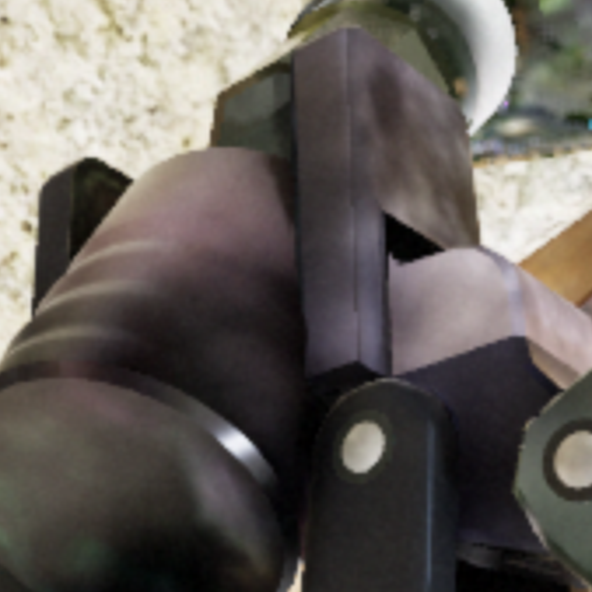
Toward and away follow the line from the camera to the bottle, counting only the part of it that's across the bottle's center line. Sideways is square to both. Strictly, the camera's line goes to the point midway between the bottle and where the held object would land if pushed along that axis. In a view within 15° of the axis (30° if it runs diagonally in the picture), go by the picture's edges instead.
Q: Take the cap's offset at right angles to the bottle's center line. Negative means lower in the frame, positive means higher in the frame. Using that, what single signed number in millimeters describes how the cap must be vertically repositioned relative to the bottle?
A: +6.1 mm
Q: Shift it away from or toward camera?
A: Away
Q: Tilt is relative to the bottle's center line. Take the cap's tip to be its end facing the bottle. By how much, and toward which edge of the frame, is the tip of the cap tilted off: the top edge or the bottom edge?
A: 9° toward the top edge
